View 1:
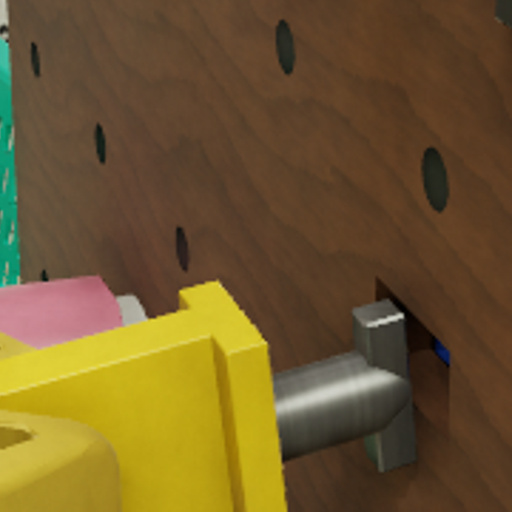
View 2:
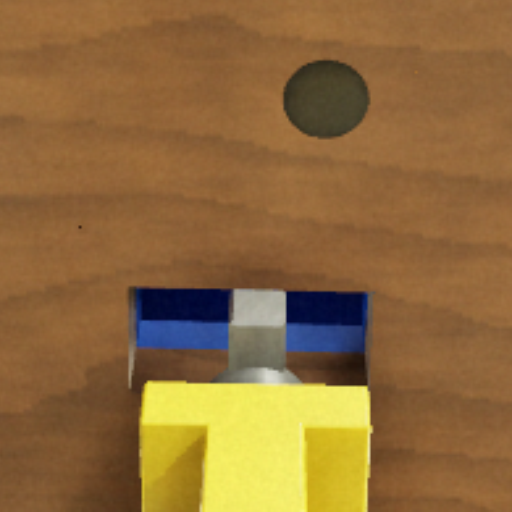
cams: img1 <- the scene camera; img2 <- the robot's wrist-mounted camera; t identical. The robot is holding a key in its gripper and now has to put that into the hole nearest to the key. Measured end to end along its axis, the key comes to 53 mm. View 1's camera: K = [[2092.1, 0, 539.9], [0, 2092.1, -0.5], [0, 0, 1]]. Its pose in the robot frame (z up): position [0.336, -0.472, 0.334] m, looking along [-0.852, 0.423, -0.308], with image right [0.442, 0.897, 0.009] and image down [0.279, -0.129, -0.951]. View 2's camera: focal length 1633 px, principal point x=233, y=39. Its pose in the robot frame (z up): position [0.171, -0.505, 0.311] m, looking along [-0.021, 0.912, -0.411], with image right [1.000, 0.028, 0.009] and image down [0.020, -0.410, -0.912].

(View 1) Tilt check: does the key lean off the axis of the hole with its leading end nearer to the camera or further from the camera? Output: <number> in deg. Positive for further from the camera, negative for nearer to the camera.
-3
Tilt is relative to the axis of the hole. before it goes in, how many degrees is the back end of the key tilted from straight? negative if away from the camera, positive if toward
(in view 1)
-3°
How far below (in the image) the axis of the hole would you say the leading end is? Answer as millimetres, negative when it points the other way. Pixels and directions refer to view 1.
2
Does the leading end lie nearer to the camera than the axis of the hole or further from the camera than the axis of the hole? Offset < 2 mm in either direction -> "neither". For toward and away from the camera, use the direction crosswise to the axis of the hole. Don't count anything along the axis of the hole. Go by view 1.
neither
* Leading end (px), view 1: x=404, y=380
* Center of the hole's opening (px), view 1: x=411, y=355
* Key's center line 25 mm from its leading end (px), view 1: x=149, y=456
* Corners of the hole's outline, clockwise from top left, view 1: x=376, y=276, x=450, y=353, x=448, y=440, x=376, y=358
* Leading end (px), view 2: x=256, y=374
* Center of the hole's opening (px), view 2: x=249, y=342
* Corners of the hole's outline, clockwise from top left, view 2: x=128, y=288, x=373, y=293, x=367, y=395, x=130, y=389
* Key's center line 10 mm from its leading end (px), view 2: x=255, y=470
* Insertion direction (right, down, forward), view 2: [0.03, -0.39, 0.92]
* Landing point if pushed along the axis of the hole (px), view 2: x=257, y=366
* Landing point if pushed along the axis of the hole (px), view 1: x=413, y=378
